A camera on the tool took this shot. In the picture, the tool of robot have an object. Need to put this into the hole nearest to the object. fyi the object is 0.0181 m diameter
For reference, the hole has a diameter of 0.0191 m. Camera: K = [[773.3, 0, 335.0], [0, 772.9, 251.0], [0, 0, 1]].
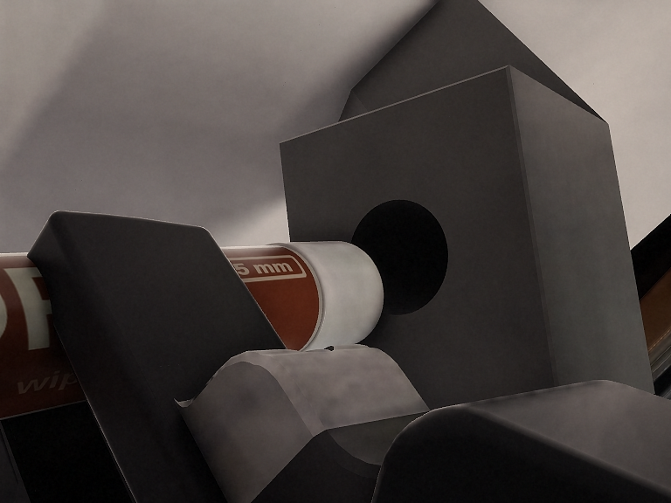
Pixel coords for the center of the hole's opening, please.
x=396, y=257

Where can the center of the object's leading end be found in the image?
x=339, y=293

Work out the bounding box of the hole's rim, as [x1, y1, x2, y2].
[349, 199, 448, 314]

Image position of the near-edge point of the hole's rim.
x=448, y=258

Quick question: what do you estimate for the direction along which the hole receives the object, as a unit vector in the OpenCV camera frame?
[0.58, 0.05, 0.81]

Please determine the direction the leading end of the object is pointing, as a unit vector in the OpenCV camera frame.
[0.56, -0.02, 0.82]

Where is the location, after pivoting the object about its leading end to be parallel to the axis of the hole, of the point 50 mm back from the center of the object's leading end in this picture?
x=96, y=293

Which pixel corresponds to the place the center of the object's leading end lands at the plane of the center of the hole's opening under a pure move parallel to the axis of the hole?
x=343, y=293

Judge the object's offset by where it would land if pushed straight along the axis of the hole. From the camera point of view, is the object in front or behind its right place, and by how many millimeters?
Behind, 10 mm

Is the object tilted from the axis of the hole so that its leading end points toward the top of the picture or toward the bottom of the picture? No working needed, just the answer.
up

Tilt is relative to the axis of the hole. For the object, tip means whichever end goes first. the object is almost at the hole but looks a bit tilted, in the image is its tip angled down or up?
its tip is angled up.

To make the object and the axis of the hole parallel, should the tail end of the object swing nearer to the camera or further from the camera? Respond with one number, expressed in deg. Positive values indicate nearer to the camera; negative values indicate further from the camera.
-1

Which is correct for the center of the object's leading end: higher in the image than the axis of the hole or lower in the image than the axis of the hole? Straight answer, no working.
lower

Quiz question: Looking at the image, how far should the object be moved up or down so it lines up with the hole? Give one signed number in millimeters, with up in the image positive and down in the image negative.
+6 mm

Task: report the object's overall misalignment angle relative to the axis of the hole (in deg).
4°

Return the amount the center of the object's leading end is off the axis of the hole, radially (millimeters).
12 mm
